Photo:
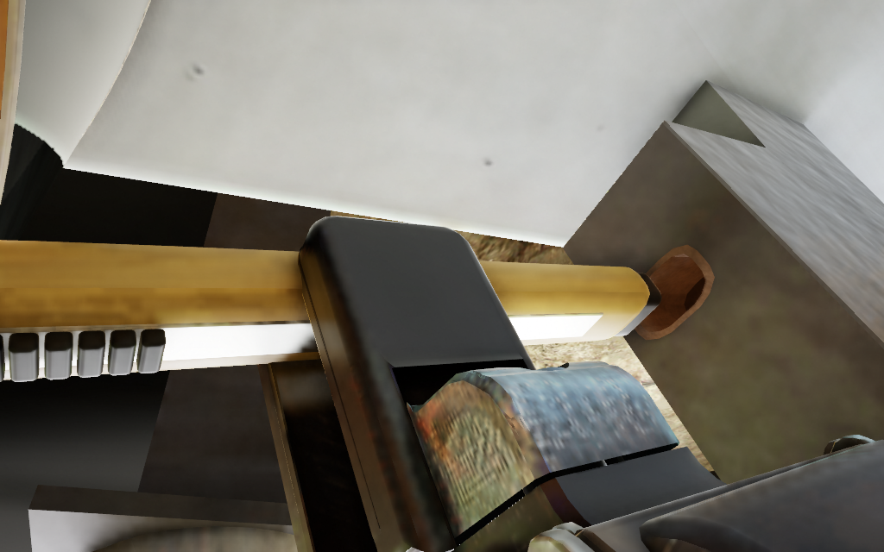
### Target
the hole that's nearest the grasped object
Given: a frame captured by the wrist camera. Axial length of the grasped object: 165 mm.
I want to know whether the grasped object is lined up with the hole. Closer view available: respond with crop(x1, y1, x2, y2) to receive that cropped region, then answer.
crop(420, 150, 740, 470)
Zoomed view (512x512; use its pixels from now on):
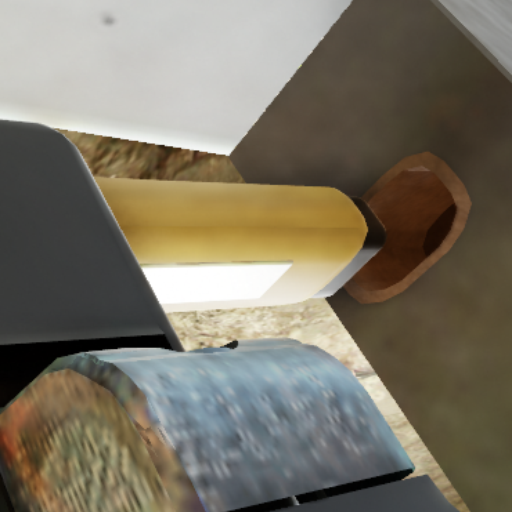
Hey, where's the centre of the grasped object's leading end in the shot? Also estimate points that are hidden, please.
[348, 247]
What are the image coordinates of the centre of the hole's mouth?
[394, 231]
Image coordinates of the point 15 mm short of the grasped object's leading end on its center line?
[257, 248]
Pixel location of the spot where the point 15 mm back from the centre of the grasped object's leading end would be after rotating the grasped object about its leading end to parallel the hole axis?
[258, 249]
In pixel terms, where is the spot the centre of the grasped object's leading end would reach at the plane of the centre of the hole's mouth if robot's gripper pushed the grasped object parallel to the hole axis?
[359, 246]
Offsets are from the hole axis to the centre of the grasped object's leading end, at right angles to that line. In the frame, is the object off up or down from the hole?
down
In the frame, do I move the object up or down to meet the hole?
up
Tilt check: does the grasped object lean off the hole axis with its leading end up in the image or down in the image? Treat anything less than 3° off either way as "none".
none
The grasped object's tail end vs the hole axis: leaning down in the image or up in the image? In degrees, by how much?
0.5° up
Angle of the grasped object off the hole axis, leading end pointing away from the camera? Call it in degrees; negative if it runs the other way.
-0.9
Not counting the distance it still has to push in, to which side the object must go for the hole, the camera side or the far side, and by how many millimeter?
To the camera side, 4.6 mm.
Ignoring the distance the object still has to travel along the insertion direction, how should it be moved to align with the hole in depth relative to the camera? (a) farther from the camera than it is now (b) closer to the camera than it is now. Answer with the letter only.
b
